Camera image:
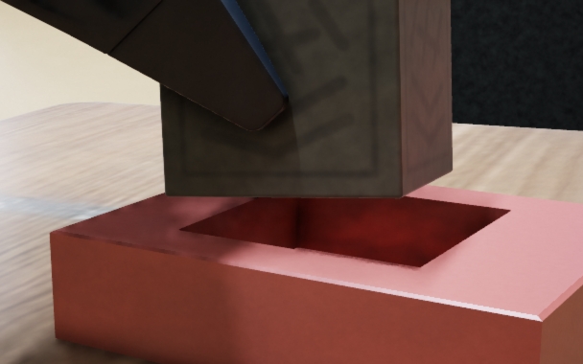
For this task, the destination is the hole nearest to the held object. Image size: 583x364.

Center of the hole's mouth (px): [348, 219]
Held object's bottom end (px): [315, 184]
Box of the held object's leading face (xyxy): [163, 172, 453, 199]
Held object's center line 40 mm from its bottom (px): [309, 15]
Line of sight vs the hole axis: 75°
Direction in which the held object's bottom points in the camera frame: [0.04, 0.99, 0.15]
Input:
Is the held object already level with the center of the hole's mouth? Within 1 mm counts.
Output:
No
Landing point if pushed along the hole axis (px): [315, 217]
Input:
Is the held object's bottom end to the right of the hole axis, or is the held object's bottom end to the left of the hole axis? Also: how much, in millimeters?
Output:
Left, 8.1 mm
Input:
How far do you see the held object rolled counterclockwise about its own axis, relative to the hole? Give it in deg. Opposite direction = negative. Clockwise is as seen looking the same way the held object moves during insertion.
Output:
+10
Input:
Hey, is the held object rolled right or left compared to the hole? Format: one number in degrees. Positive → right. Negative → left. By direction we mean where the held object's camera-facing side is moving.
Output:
+10
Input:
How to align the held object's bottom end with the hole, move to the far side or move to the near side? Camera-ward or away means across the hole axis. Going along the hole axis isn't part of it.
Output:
Near side
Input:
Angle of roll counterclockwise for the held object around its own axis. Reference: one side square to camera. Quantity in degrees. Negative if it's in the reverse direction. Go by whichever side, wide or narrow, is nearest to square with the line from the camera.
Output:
-19
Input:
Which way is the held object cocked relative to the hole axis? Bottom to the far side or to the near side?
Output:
Near side
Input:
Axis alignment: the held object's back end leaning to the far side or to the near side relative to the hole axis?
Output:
Far side
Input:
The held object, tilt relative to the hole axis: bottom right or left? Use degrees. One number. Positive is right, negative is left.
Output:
+2
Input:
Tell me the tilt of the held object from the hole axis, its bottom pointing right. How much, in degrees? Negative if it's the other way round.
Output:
+2
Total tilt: 7°
